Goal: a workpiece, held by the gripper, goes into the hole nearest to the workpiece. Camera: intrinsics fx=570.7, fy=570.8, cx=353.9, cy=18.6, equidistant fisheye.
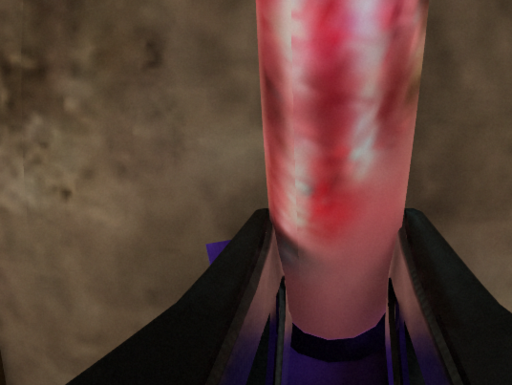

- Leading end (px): (334, 299)
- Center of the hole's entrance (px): (336, 306)
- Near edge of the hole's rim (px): (332, 363)
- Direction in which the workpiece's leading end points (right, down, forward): [-0.04, 0.89, 0.46]
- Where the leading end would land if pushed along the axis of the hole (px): (334, 306)
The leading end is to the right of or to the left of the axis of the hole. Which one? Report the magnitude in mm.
0 mm
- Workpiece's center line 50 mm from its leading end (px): (340, 90)
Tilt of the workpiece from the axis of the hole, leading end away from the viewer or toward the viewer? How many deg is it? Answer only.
Away, 1°
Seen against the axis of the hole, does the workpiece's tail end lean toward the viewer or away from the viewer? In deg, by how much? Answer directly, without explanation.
Toward, 1°
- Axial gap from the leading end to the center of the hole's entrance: 2 mm
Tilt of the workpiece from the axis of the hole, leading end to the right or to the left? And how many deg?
Right, 1°
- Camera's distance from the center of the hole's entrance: 11.7 cm
